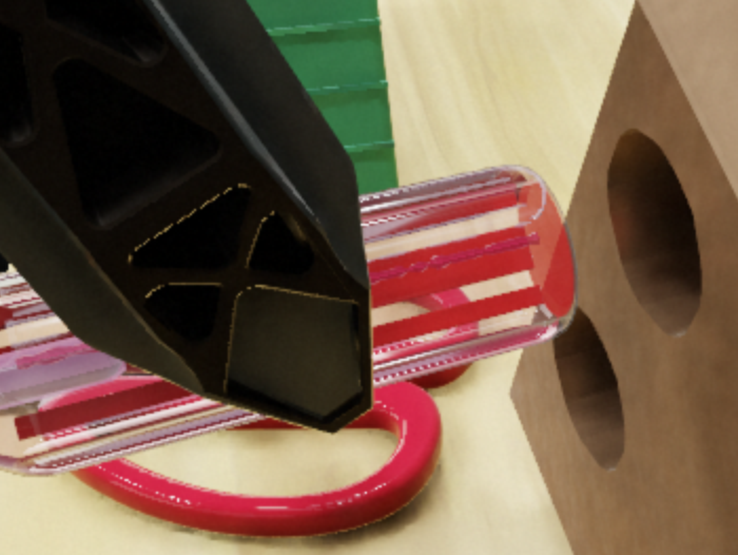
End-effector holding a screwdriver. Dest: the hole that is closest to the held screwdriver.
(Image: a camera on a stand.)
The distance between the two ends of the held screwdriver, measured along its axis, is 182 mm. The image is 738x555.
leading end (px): [551, 246]
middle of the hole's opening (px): [652, 234]
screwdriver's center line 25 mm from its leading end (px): [352, 295]
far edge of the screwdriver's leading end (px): [525, 253]
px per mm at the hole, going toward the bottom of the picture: 7.9
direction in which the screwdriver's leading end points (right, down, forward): [0.89, -0.24, 0.38]
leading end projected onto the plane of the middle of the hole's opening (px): [652, 221]
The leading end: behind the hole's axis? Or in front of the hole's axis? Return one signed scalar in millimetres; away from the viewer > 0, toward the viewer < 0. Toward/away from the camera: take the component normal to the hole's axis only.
-1
